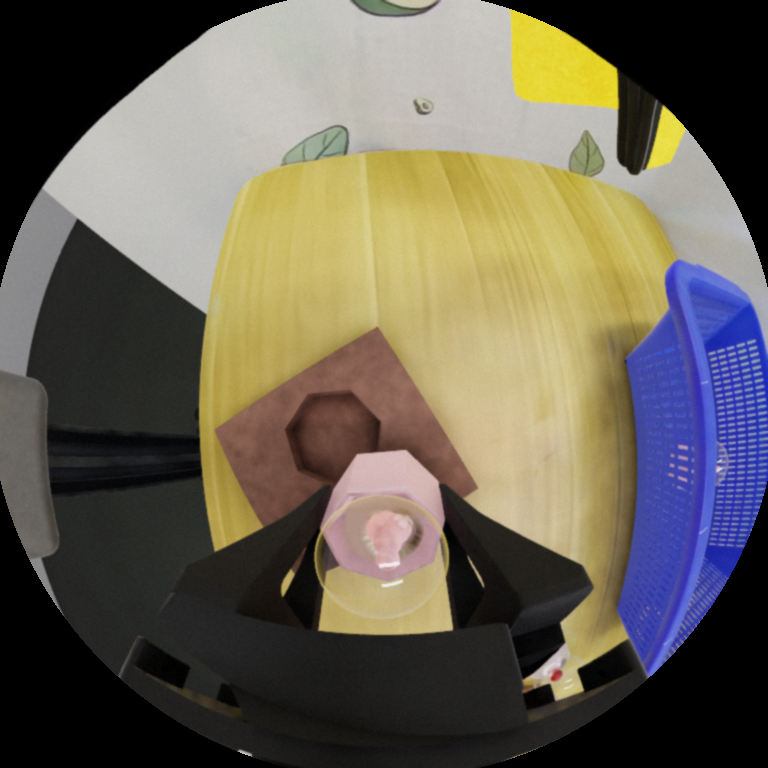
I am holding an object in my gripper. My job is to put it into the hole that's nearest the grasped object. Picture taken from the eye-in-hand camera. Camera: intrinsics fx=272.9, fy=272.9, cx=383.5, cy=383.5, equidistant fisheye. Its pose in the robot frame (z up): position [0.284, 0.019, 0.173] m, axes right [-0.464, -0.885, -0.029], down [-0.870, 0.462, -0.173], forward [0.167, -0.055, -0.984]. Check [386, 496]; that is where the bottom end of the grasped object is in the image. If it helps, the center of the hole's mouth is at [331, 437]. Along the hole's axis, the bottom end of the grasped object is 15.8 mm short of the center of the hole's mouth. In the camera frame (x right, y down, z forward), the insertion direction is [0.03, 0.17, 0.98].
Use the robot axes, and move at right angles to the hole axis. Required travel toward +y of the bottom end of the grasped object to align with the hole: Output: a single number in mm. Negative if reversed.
13.2

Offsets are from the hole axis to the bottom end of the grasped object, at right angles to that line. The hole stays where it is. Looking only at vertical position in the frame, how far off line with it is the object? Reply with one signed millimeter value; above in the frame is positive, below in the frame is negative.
-26.9 mm

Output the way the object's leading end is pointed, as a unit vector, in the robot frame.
[0.21, -0.11, -0.97]

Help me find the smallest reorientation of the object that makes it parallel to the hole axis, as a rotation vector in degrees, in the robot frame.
[6, 12, 0]

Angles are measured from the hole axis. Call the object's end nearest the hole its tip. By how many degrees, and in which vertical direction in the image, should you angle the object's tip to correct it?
14° down

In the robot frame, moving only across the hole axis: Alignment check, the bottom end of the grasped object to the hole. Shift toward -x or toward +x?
+x

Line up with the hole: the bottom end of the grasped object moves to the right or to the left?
left
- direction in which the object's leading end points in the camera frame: [0.02, -0.07, 1.00]
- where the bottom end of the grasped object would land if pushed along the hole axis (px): [387, 489]
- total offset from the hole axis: 39.5 mm
